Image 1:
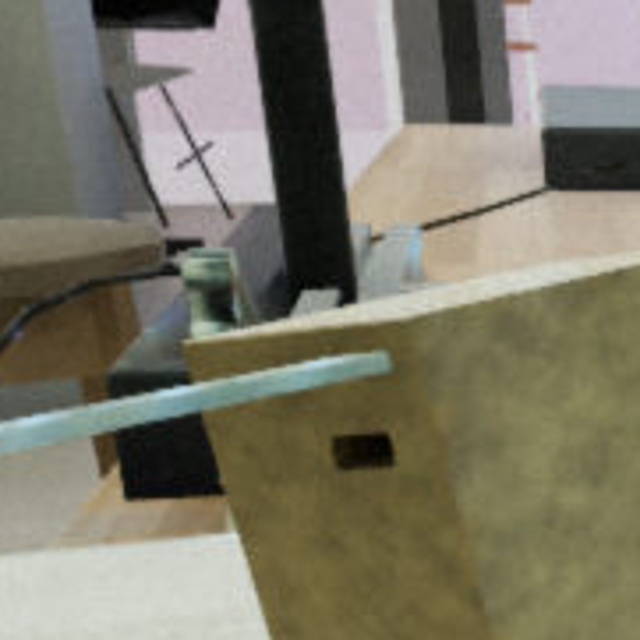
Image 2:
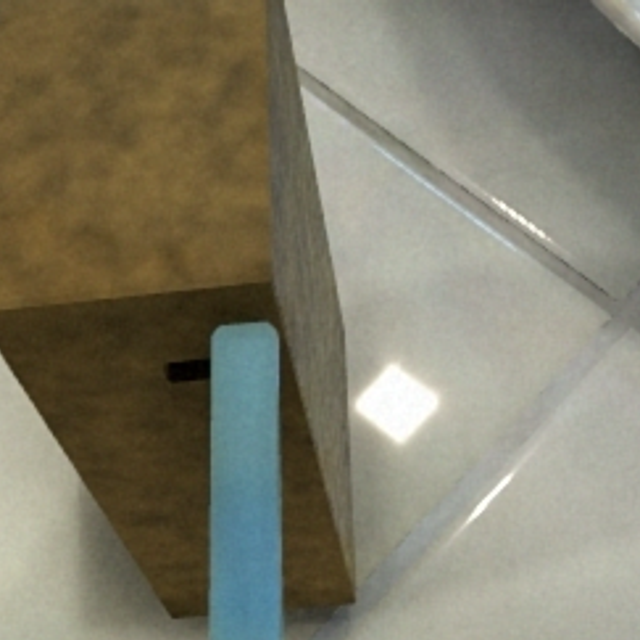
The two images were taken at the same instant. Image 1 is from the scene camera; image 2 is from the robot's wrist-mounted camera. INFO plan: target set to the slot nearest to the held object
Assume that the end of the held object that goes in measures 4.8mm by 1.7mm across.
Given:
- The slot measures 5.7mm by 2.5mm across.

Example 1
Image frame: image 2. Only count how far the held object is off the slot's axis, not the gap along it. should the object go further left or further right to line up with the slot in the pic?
further left
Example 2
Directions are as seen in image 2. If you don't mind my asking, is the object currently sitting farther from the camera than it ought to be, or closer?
closer
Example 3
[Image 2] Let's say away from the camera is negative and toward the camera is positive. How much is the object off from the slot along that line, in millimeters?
+7.4 mm
